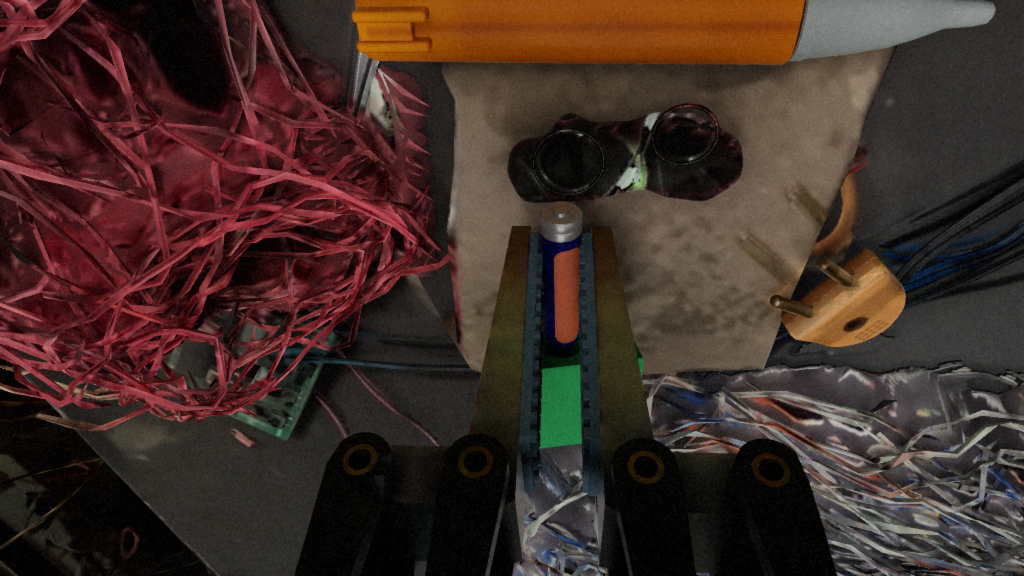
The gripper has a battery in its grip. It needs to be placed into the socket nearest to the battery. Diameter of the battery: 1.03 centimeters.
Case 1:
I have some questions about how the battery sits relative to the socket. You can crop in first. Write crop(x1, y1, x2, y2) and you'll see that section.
crop(490, 190, 670, 370)
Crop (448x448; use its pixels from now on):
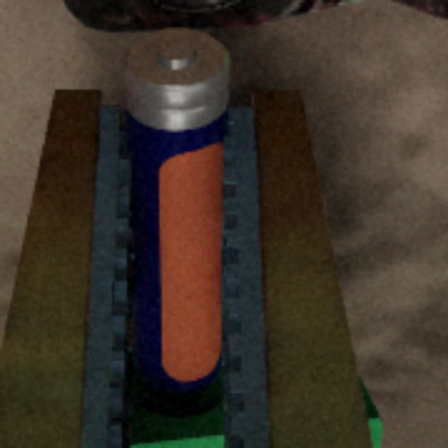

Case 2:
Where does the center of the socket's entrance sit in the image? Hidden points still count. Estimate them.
(177, 385)

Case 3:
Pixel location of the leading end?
(178, 363)

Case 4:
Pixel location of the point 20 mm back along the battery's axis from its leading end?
(177, 235)

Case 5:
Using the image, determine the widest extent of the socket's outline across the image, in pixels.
99 px

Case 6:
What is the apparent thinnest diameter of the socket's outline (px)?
62 px

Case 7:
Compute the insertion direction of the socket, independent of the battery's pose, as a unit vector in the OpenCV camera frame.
[0.02, 0.83, 0.56]

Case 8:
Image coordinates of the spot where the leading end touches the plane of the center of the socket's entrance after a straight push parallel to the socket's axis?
(178, 374)

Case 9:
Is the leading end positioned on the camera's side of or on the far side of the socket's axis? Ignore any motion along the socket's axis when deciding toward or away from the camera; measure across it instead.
far side

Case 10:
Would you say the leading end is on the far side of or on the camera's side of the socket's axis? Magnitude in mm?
far side, 2.0 mm

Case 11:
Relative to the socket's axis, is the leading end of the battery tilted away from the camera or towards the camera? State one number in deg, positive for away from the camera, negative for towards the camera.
9.3

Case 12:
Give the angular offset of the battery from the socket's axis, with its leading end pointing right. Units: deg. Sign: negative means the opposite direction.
1.3
